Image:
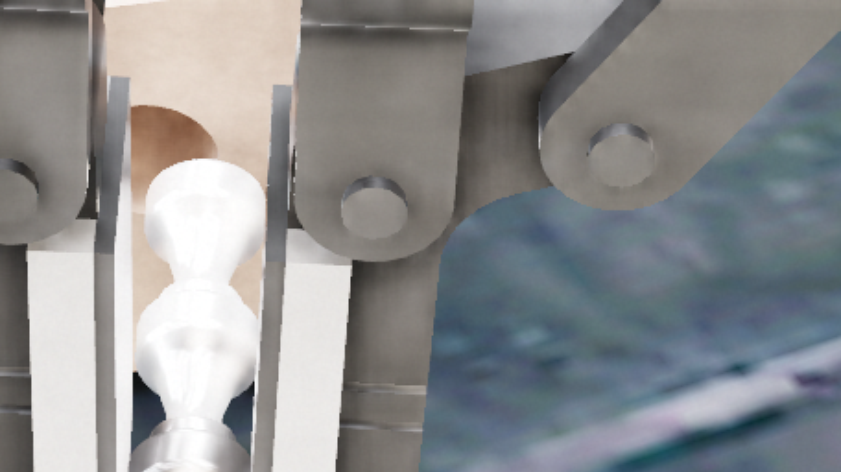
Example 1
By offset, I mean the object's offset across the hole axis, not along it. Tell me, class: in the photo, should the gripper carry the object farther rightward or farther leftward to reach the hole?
It should carry it farther leftward.
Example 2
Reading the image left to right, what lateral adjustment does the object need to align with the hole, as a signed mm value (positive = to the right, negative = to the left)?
-5.7 mm
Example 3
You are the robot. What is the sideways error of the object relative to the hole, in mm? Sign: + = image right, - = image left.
+5.7 mm
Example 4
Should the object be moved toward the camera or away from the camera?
away from the camera
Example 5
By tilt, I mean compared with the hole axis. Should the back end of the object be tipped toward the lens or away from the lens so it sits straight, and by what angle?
Toward the lens, 5°
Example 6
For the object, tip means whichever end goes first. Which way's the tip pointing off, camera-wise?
Toward the camera.
